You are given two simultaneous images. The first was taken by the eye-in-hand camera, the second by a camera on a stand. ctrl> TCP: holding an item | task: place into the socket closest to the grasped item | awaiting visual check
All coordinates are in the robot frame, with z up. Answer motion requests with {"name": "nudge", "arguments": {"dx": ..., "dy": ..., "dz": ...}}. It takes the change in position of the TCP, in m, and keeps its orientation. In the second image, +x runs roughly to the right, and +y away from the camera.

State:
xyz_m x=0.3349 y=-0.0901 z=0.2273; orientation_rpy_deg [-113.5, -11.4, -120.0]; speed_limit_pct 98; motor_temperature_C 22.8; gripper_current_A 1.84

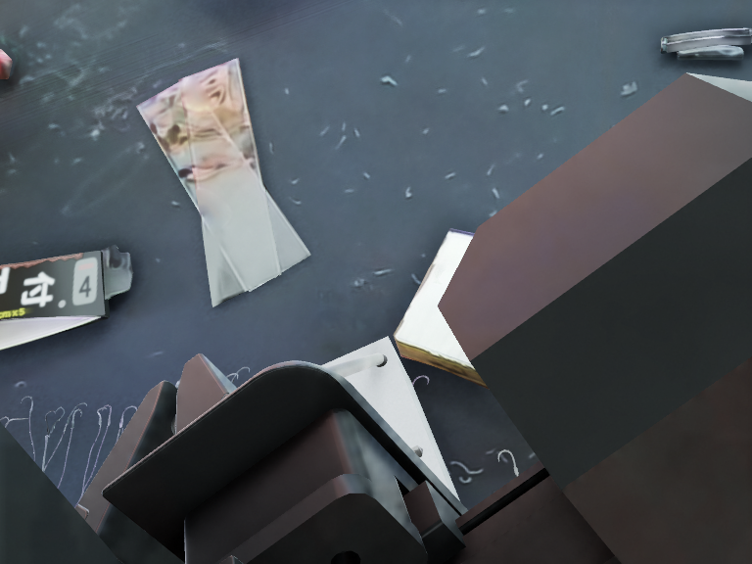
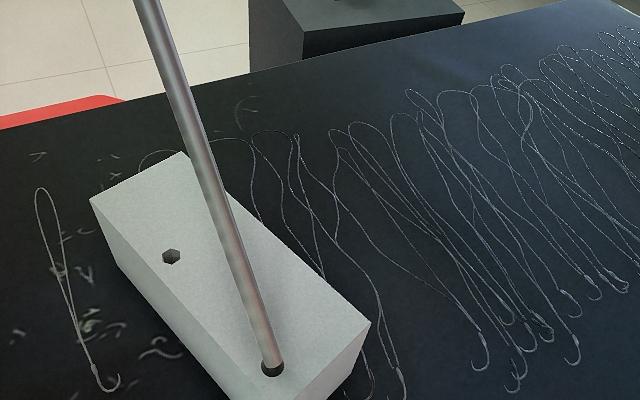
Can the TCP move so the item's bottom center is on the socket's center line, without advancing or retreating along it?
{"name": "nudge", "arguments": {"dx": -0.0003, "dy": -0.0003, "dz": 0.0000}}
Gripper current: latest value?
1.84 A
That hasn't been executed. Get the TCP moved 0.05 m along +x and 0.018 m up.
{"name": "nudge", "arguments": {"dx": 0.0500, "dy": 0.0000, "dz": 0.0180}}
